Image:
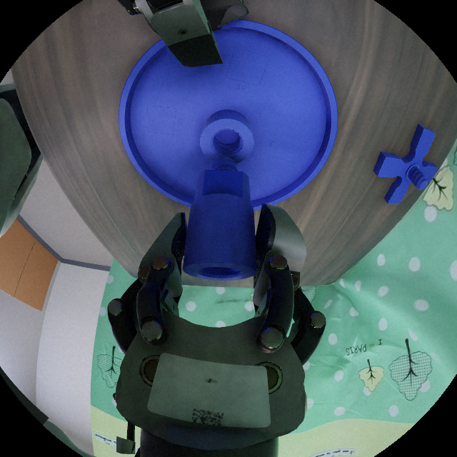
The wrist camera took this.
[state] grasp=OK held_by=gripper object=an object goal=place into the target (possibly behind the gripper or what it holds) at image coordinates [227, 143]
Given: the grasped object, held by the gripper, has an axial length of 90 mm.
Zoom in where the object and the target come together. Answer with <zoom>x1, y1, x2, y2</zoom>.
<zoom>140, 90, 310, 260</zoom>
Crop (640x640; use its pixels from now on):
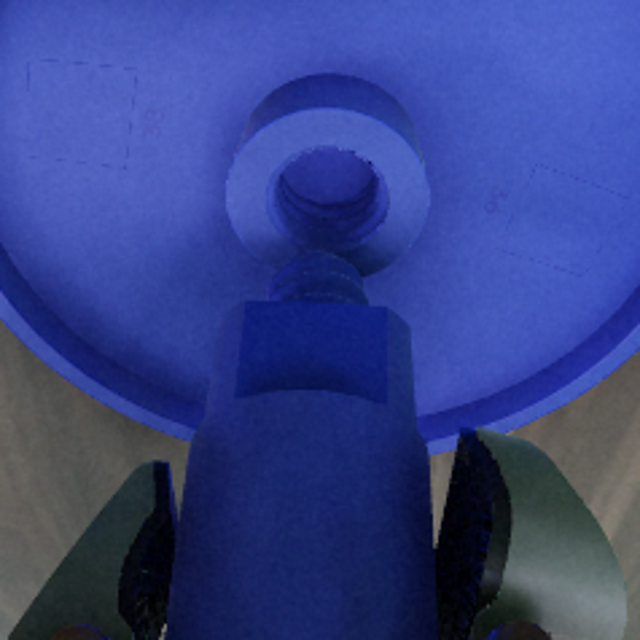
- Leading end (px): (317, 278)
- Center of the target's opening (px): (327, 199)
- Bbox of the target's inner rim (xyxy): [267, 145, 389, 250]
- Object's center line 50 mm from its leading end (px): (308, 468)
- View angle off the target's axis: 27°
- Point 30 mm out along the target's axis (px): (324, 274)
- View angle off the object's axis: 42°
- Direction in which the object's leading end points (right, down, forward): [0.02, -0.88, 0.47]
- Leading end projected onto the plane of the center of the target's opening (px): (318, 265)
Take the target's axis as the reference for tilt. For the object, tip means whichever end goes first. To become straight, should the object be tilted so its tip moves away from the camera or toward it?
It should be tilted so its tip moves away from the camera.
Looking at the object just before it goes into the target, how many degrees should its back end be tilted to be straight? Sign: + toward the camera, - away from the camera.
+9°
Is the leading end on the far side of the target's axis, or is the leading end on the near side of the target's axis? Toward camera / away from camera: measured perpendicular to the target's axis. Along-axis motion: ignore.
Far side
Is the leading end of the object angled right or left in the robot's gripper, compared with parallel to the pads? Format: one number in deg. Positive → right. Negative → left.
-1
